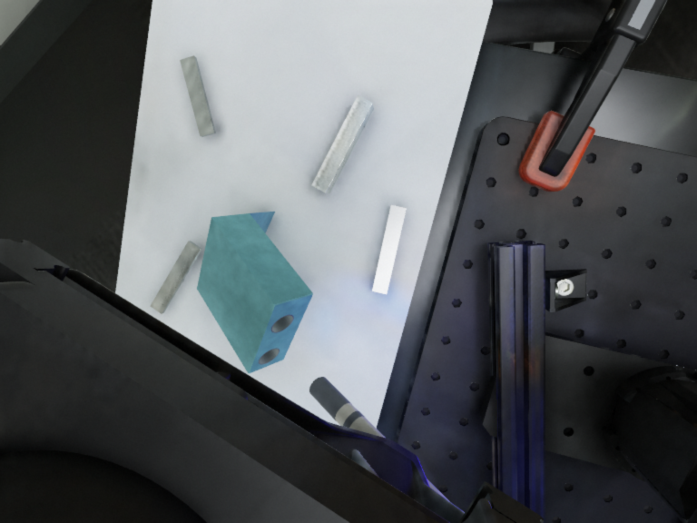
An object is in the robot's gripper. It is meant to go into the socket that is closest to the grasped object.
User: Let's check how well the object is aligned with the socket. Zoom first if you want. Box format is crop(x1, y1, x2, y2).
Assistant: crop(200, 300, 380, 480)
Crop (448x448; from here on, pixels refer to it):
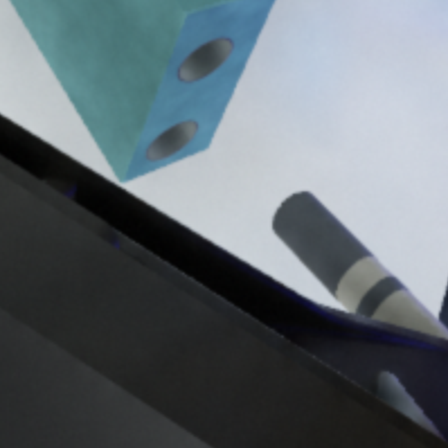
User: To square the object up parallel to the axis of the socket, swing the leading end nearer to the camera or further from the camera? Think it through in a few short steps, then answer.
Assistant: If it were straight, the object would be seen about 73° from end-on
It's seen about 57° from end-on
Its tail end leans 73 - 57 = 16° nearer to the camera, so its leading end points further from the camera
Answer: Nearer
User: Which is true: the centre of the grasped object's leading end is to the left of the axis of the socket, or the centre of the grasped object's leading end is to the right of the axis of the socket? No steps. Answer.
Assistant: Left
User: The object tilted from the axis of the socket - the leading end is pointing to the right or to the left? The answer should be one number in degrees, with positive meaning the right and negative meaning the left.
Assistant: -8
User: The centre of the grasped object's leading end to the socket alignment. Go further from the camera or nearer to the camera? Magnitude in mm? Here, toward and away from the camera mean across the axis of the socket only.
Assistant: Nearer, 1.8 mm
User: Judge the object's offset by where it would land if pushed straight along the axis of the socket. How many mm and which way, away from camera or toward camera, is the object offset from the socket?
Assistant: 1.8 mm away from the camera.
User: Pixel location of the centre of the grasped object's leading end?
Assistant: (291, 211)
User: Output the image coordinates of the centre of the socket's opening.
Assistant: (205, 60)
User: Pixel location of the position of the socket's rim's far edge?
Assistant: (213, 70)
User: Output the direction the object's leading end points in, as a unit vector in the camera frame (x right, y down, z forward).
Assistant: [-0.64, -0.41, 0.65]
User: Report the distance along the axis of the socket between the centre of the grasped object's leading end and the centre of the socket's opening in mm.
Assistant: 32.7 mm
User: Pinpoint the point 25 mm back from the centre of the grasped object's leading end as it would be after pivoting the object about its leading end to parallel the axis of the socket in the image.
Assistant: (377, 334)
